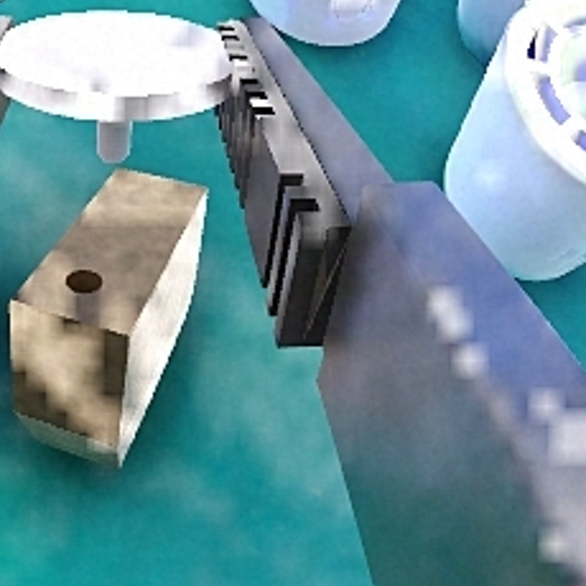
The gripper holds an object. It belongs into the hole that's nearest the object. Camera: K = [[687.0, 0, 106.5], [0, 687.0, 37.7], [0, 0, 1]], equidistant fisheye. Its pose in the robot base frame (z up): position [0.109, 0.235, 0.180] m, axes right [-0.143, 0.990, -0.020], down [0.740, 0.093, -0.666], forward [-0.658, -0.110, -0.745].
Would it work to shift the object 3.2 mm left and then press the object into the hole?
Yes. It's already straight, so go ahead.

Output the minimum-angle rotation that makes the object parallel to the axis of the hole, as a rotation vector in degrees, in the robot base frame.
[-2, 0, -1]

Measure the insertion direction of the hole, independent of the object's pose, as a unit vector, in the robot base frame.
[0.50, 0.00, -0.86]

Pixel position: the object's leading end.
(113, 158)

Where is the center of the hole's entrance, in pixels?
(84, 281)

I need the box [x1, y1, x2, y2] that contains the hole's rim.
[65, 270, 103, 293]

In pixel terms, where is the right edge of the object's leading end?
(129, 158)

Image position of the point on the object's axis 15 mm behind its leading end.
(116, 55)

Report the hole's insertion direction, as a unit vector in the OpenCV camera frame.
[-0.05, 0.95, 0.31]

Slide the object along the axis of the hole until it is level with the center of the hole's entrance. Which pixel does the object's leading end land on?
(104, 283)

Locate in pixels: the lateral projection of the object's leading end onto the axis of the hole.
(90, 155)
